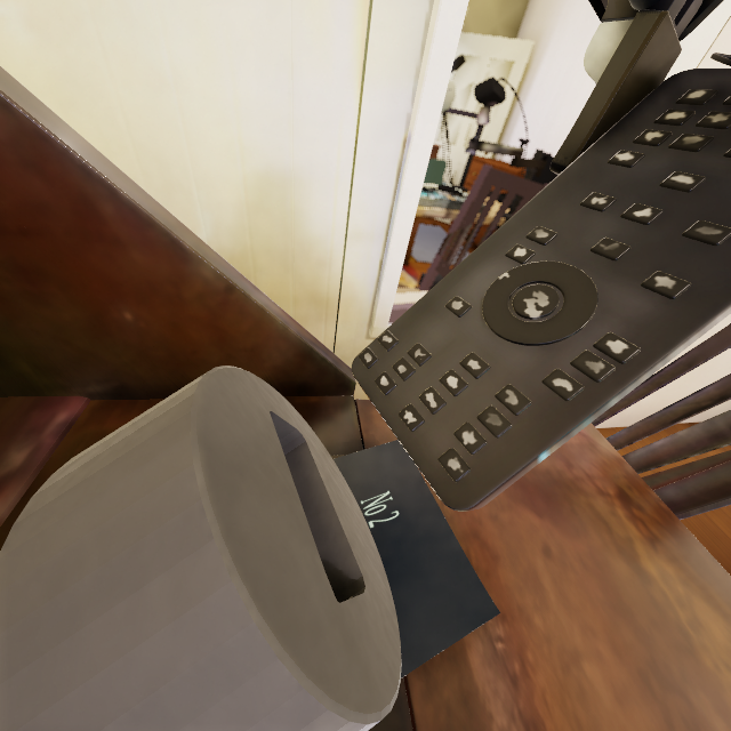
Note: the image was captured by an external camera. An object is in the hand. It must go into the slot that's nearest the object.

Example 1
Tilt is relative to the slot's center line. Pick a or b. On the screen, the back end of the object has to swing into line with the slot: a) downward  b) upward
a

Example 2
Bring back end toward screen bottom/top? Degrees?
Toward screen bottom, 5.4°

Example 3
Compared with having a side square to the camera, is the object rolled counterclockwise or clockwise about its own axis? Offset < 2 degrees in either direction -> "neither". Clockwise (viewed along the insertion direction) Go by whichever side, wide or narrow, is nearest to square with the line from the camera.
Clockwise

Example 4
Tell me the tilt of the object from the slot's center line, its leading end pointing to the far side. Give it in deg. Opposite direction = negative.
10.7

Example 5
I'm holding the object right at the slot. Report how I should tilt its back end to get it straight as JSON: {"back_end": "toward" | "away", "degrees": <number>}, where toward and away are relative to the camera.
{"back_end": "away", "degrees": 10.7}

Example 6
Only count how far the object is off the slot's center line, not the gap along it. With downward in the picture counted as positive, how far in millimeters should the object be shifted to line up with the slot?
-0.6 mm
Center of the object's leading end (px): (401, 434)
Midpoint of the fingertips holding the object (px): (657, 226)
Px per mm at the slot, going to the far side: 1.0
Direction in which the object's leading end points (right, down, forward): [-0.74, 0.66, 0.09]

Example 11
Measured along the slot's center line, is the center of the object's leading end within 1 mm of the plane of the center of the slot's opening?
No
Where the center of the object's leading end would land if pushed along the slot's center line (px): (314, 494)
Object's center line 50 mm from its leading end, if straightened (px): (523, 351)
